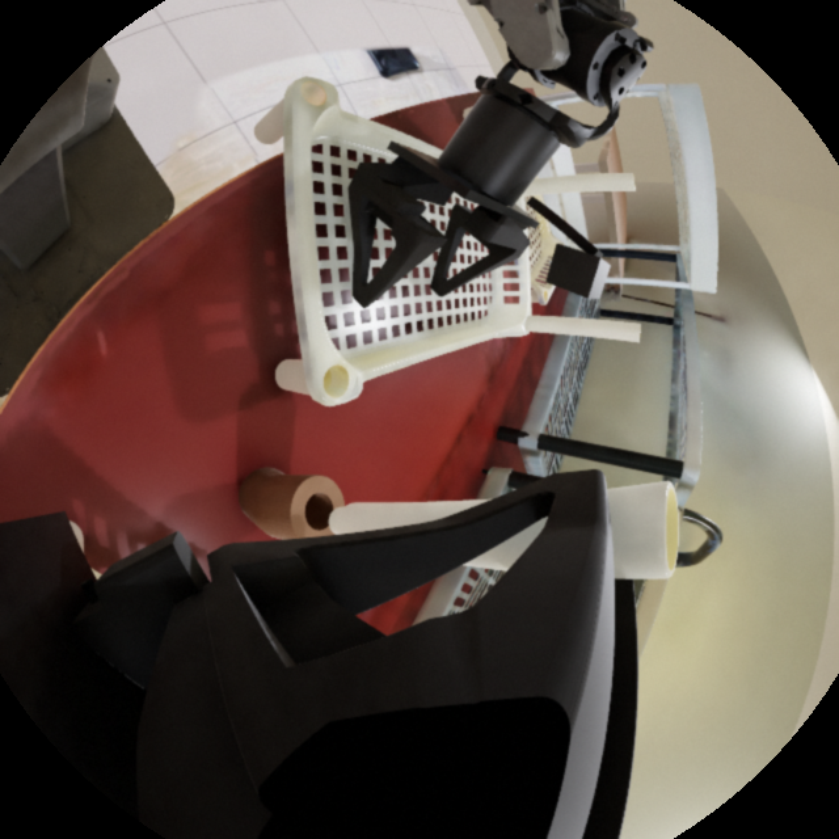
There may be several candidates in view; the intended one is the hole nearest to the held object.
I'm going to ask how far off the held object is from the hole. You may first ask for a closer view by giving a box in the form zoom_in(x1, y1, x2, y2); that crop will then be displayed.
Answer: zoom_in(270, 410, 470, 610)
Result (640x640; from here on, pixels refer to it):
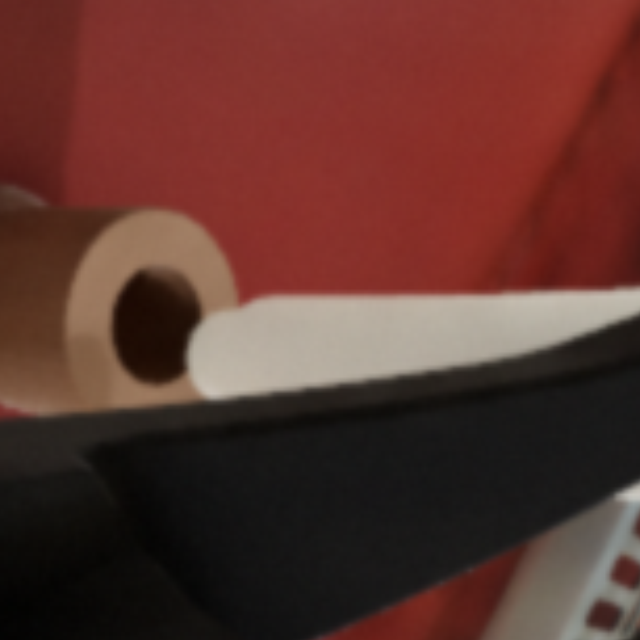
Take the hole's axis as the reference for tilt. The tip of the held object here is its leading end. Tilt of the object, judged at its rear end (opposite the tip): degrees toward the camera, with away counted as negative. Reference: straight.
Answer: 19°
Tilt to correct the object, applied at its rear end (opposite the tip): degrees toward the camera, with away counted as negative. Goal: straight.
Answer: -19°
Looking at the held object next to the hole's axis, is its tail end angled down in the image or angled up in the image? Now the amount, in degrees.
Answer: 0°
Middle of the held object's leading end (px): (230, 357)
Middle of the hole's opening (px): (158, 325)
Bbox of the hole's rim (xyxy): [111, 264, 202, 386]
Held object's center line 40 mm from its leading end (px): (369, 373)
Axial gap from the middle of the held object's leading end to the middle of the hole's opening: 18 mm
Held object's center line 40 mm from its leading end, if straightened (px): (441, 379)
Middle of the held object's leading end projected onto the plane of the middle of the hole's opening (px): (154, 347)
